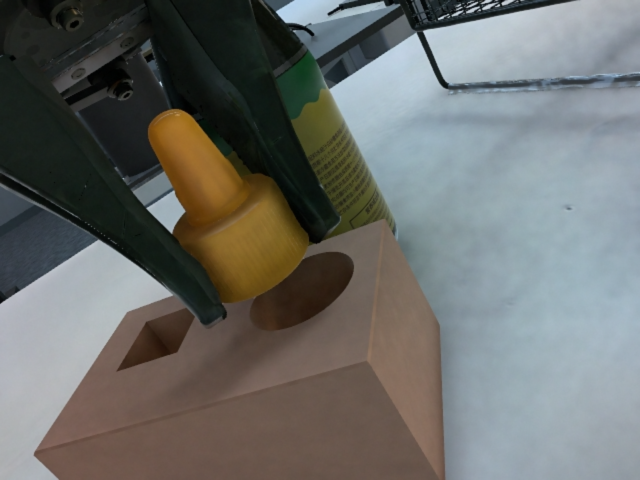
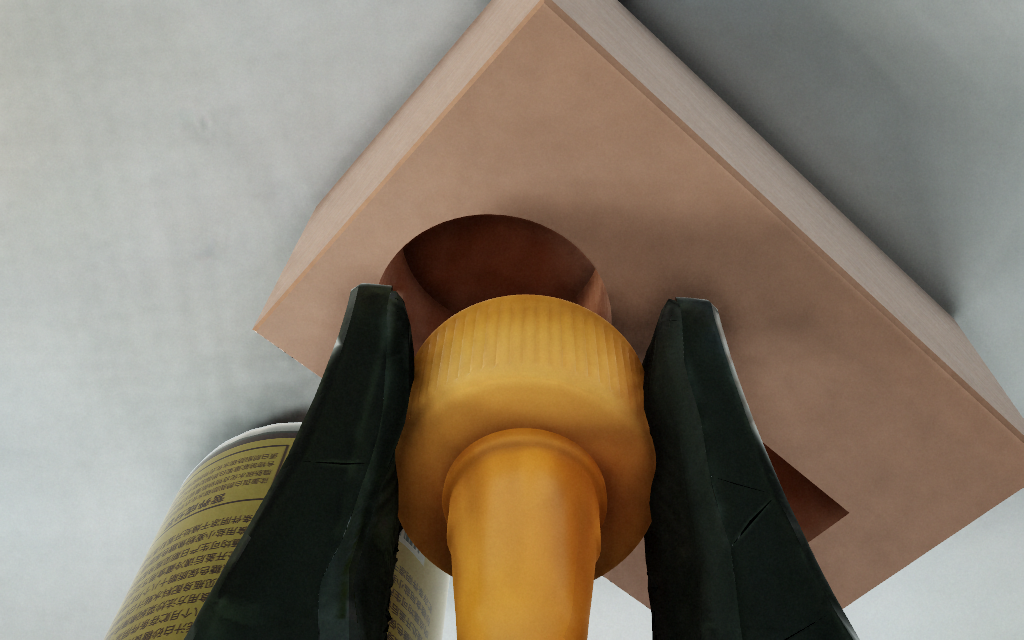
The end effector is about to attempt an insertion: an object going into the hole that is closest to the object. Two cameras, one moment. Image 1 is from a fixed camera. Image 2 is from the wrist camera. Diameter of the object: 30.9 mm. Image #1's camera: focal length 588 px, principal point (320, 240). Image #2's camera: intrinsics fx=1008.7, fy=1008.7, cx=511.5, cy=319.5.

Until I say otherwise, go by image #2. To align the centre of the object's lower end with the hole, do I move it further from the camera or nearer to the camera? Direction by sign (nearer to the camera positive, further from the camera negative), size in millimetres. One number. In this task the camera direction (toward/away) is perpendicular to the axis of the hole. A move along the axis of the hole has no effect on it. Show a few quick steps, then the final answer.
Image #2: leading end at (526, 403), hole at (492, 324)
Image #1: leading end at (258, 263), hole at (300, 288)
Let g be the gap along the axis, d the offset away from image #2's camera, and s the offset to the right in image #2
s ≈ 5.3 mm
In image #2 it looks 9.5 mm out along the axis: 0.5 g + 0.87 d - 0.03 s = 9.5
In image #1 it looks 11.8 mm out along the axis: 0.88 g + 0.46 d - 0.08 s = 11.8
Solving: g = 11.6 mm, d = 4.5 mm
Answer: +4.5
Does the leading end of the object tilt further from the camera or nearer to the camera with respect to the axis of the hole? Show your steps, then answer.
Leading end at (526, 403)
30 mm back along its center line: (523, 556)
If it were straight, that would be at (519, 571)
The difference has a component of 14.6 px nearer to the camera
At about 7.46 px/mm, that's 14.6 / 7.46 = 2.0 mm
Its rear end leans asin(2.0 / 30) = 4° that way, so its leading end points further from the camera
Answer: Further
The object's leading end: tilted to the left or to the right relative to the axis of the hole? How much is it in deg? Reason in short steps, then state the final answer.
Leading end at (526, 403)
30 mm back along its center line: (523, 556)
If it were straight, that would be at (519, 571)
The difference has a component of 2.9 px to the right
At about 9.96 px/mm, that's 2.9 / 9.96 = 0.3 mm
Its rear end leans asin(0.3 / 30) = 1° that way, so its leading end points to the left
Answer: Left, 1°
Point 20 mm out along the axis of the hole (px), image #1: (264, 230)
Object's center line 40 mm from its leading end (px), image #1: (176, 137)
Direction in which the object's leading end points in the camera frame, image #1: [0.44, 0.76, 0.48]
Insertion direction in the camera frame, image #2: [0.04, -0.49, 0.87]
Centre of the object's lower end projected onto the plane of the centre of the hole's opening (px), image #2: (528, 356)
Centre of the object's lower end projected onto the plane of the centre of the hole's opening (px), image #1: (279, 295)
